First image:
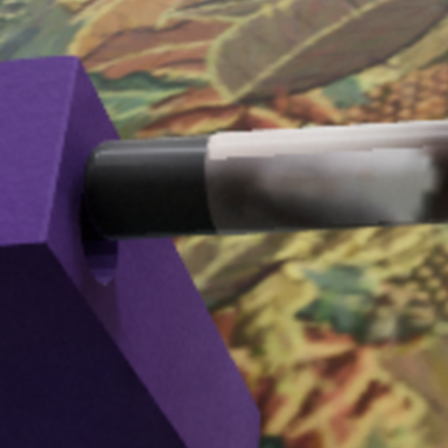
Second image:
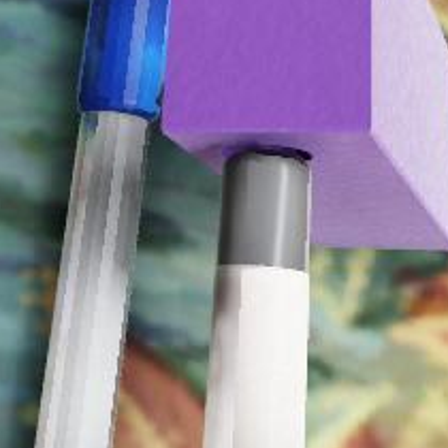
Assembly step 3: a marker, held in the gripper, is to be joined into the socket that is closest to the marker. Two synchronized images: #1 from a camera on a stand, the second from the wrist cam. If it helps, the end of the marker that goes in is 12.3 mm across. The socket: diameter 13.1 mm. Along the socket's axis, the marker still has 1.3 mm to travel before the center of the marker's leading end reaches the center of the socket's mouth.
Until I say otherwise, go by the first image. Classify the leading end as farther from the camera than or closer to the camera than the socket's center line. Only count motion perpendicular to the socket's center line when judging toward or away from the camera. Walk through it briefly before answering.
The first image: leading end at (95, 192), socket at (99, 231)
The second image: leading end at (267, 155), socket at (265, 154)
Let g be the gap along the axis, d the offset away from the first image's camera, and s the offset downward in the first image
s ≈ -4.8 mm
In the first image it looks 0.0 mm out along the axis: 0.94 g + 0.34 d + 0.01 s = 0.0
In the second image it looks 0.3 mm across the axis (right is positive): 0.79 d - 0.61 s = 0.3
Solving: g = 1.3 mm, d = -3.3 mm
Answer: closer

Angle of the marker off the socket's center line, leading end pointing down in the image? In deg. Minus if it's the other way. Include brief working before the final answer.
Leading end at (95, 192)
30 mm back along its center line: (341, 178)
If it were straight, that would be at (341, 172)
The difference has a component of 5.5 px down in the image
At about 8.39 px/mm, that's 5.5 / 8.39 = 0.7 mm
Its tail end leans asin(0.7 / 30) = 1° that way, so its leading end points up in the image
Answer: -1

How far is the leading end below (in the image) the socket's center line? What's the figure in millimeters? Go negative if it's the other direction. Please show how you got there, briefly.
Leading end at (95, 192), socket at (99, 231)
Gap along the axis ≈ 1.3 mm
Pushed straight in, it lands at (85, 193)
Its miss has a component of 39.6 px up in the image
Scale that way ≈ 8.18 px/mm
Offset = 39.6 / 8.18 = 4.8 mm
Answer: -4.8

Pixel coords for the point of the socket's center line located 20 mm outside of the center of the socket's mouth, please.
(258, 219)

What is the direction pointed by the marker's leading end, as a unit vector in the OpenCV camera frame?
[-1.00, 0.05, 0.03]

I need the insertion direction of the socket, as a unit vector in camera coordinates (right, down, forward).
[-1.00, 0.07, 0.04]

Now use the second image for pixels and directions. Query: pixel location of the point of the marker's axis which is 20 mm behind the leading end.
(259, 311)

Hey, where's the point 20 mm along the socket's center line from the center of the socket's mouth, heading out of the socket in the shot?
(259, 305)

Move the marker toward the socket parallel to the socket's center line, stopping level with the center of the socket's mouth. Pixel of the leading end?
(267, 145)
